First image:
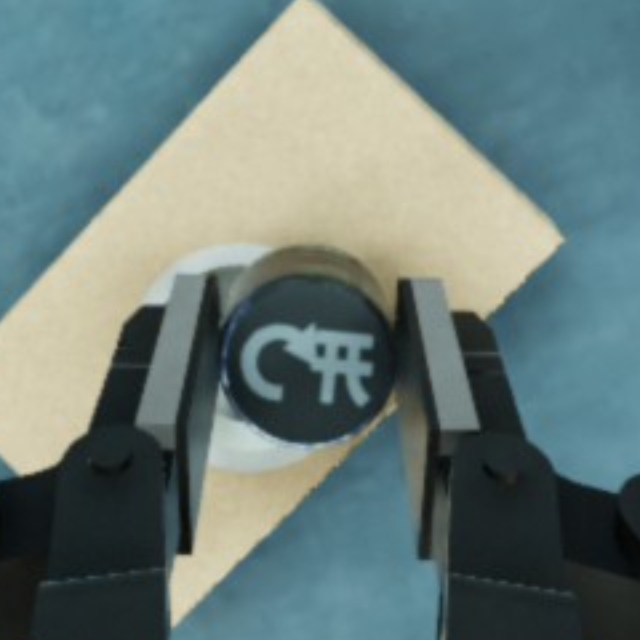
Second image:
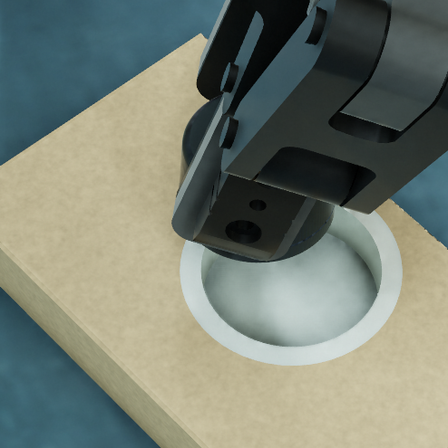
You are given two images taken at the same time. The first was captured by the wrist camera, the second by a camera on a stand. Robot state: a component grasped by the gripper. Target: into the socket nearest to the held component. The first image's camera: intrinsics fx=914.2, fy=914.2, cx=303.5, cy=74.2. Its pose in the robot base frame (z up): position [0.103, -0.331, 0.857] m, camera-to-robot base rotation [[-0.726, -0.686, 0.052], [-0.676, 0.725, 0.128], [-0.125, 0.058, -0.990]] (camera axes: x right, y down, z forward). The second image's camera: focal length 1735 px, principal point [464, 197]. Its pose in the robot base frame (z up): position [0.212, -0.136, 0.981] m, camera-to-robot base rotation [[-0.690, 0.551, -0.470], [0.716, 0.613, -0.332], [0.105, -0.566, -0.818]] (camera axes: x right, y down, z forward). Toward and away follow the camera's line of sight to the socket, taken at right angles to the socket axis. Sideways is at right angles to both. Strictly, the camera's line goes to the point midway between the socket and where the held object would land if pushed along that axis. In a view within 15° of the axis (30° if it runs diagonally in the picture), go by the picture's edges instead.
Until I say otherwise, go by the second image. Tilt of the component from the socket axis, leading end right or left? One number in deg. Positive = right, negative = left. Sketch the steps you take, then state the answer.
Leading end at [257, 203]
10 mm back along its center line: [258, 170]
If it were straight, that would be at [258, 174]
The difference has a component of 0.4 px right
At about 5.22 px/mm, that's 0.4 / 5.22 = 0.1 mm
Its rear end leans asin(0.1 / 10) = 1° that way, so its leading end points left
Answer: -1
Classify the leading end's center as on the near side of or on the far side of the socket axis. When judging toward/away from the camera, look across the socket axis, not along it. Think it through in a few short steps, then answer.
The second image: leading end at [257, 203], socket at [292, 268]
The first image: leading end at [308, 325], socket at [242, 358]
Let g be the gap along the axis, d the offset away from the second image's camera, and s the offset to the right in the second image
s ≈ -7.1 mm
In the second image it looks 12.5 mm out along the axis: 0.53 g + 0.85 d + 0.02 s = 12.5
In the first image it looks -10.5 mm out along the axis: 0.39 g - 0.46 d + 0.79 s = -10.5
Solving: g = 2.9 mm, d = 13.1 mm
Answer: Far side
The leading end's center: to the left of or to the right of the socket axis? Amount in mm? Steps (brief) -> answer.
Leading end at [257, 203], socket at [292, 268]
Gap along the axis ≈ 2.9 mm
Pushed straight in, it lands at [257, 212]
Its miss has a component of 36.1 px left
Scale that way ≈ 5.1 px/mm
Offset = 36.1 / 5.1 = 7.1 mm
Answer: 7.1 mm left
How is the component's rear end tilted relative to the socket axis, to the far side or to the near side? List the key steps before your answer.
If it were straight, the component would be seen about 34° from end-on
It's seen about 40° from end-on
Its rear end leans 40 - 34 = 6° to the far side, so its leading end points to the near side
Answer: Far side
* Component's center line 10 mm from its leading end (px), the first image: [307, 344]
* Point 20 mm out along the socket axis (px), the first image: [219, 402]
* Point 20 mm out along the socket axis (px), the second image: [294, 211]
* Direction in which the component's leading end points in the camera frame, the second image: [-0.11, 0.65, 0.75]
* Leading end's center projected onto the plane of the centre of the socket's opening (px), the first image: [310, 320]
